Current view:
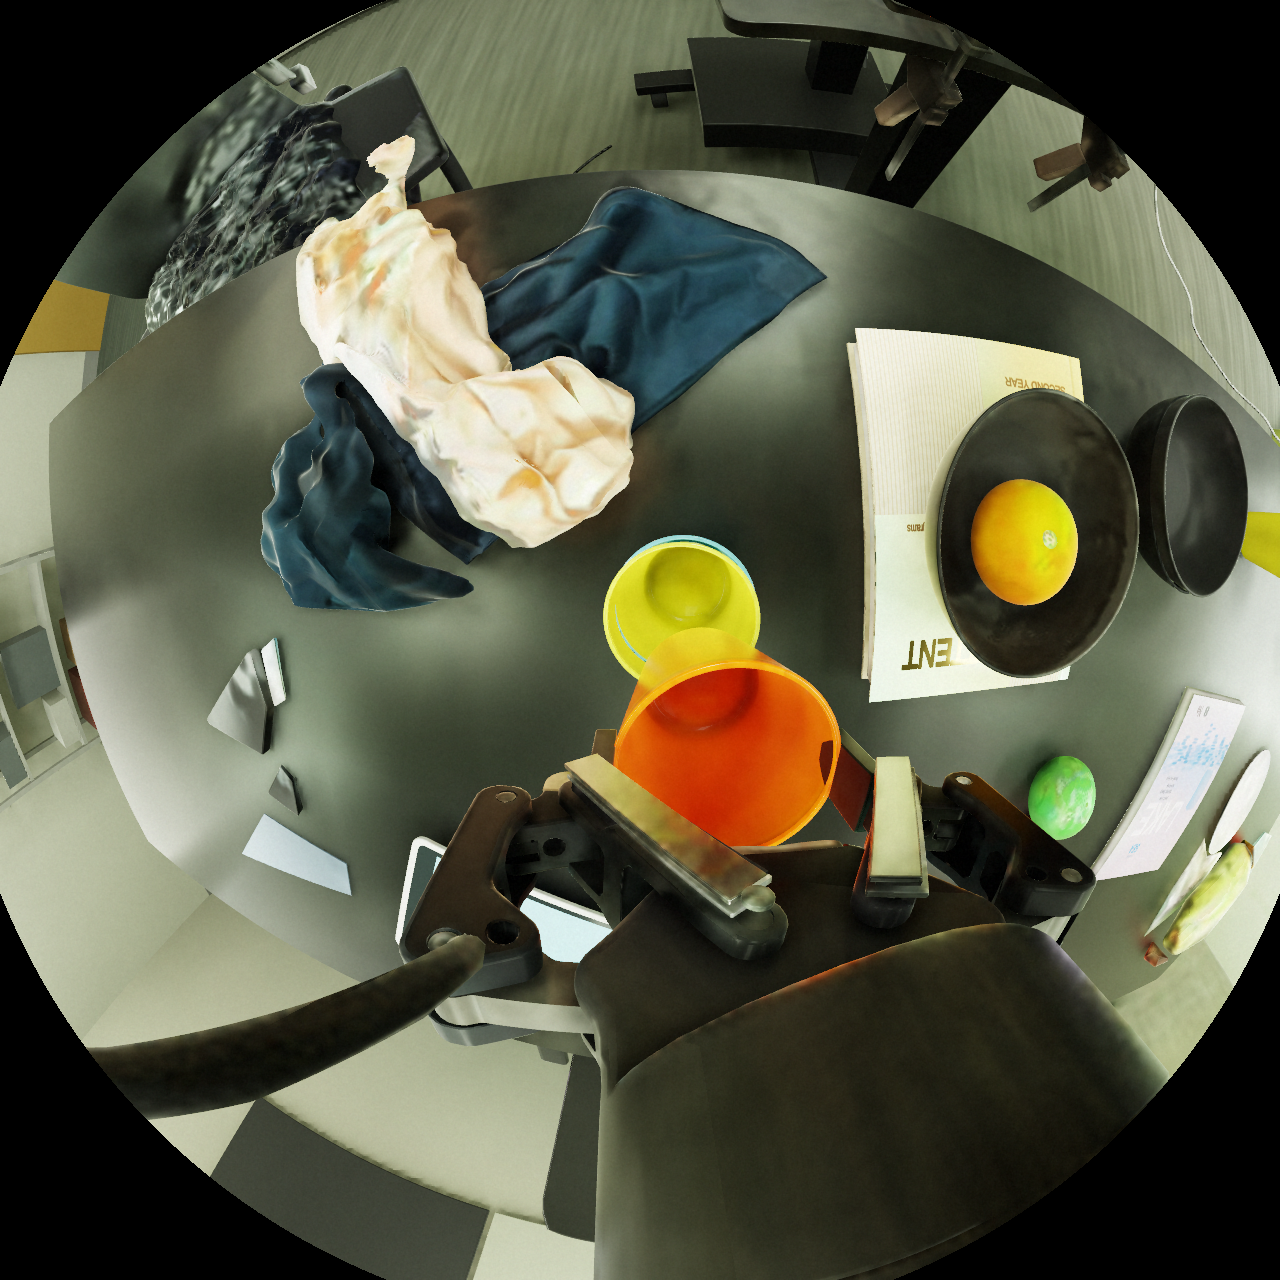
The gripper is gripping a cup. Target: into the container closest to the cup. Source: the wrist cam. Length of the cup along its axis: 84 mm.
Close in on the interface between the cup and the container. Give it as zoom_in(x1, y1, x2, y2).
zoom_in(490, 490, 870, 870)
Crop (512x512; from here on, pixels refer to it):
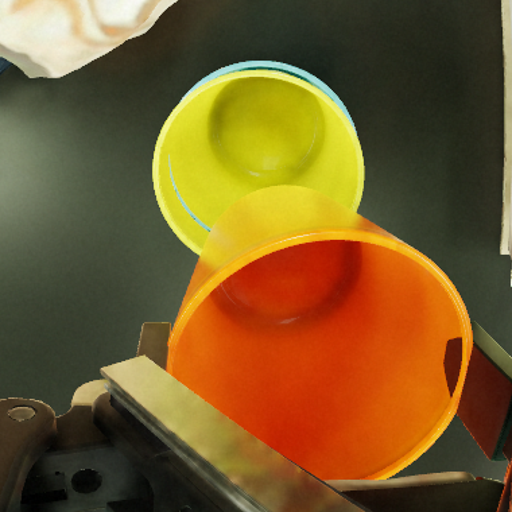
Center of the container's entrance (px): [257, 177]
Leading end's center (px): [281, 258]
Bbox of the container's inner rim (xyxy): [158, 77, 357, 269]
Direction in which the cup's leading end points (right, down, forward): [-0.01, -0.28, 0.96]
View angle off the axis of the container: 17 deg
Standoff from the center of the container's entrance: 11.2 mm
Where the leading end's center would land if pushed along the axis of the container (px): [282, 246]
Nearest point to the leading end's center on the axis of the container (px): [255, 186]

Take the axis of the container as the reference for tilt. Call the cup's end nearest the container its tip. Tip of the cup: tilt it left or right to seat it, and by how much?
Right by 8°

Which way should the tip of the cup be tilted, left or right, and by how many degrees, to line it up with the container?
Right, 8 degrees

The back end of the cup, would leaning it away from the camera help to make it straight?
Yes

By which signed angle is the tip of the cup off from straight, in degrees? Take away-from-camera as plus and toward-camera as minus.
+4°

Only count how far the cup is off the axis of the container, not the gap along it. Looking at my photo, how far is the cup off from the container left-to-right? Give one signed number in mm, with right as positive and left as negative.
+11.6 mm

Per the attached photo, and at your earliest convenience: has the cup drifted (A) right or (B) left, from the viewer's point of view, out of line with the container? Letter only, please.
A

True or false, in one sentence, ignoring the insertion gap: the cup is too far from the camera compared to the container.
True, it is too far from the camera.

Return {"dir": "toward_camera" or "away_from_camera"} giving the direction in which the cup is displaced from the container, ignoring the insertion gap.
{"dir": "away_from_camera"}
